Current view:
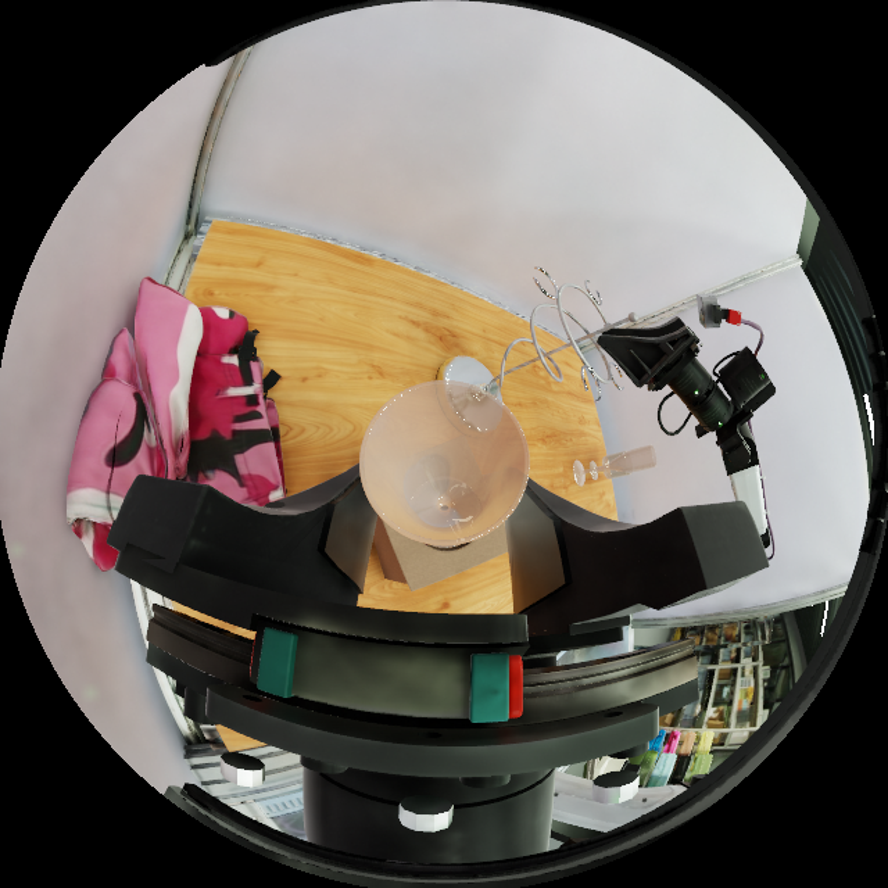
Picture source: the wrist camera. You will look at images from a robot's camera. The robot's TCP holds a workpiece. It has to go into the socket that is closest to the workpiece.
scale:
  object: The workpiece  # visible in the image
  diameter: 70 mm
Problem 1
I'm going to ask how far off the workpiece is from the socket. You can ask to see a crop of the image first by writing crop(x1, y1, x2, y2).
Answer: crop(370, 430, 510, 570)
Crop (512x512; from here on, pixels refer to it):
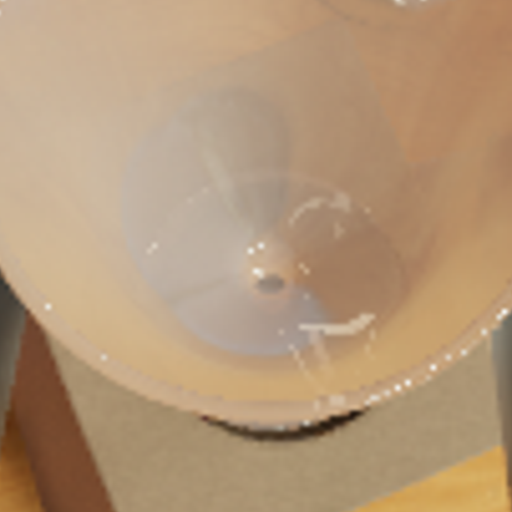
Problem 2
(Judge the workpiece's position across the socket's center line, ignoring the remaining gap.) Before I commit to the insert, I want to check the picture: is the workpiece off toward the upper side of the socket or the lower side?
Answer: It's off toward the upper side in the picture.
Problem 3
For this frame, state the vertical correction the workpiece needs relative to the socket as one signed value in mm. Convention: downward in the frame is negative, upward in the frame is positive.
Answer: -3 mm
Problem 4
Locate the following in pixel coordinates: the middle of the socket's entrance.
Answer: [279, 310]
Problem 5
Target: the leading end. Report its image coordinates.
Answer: [270, 298]
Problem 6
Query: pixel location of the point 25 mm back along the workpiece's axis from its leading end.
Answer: [270, 290]
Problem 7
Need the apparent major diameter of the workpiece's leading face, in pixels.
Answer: 263
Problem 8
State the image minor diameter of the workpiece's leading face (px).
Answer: 258
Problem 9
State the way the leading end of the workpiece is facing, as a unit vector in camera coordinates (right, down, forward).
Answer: [0.00, 0.30, 0.96]
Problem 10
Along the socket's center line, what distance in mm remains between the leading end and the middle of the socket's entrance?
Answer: Hard to tell when looking along the axis: about 0 to 10 mm. A look from the side would help.
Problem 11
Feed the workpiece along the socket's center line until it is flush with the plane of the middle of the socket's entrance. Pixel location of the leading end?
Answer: [270, 299]
